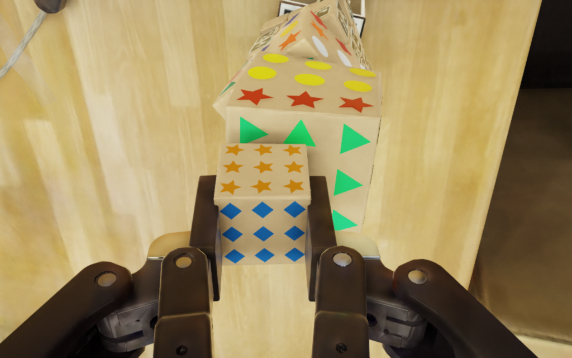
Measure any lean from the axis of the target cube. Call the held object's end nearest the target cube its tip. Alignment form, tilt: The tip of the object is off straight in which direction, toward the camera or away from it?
The tip is off straight by 3° toward the camera.
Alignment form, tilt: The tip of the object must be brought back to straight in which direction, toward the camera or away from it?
The tip must be brought back 3° away from the camera.
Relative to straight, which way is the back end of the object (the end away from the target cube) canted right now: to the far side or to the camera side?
Far side
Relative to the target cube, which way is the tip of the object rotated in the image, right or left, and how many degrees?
Left, 10 degrees
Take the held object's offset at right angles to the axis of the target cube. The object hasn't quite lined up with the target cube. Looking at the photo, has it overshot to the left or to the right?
It has overshot to the left.
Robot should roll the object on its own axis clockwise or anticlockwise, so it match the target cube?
clockwise
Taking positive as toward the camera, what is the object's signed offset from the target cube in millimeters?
+1.6 mm
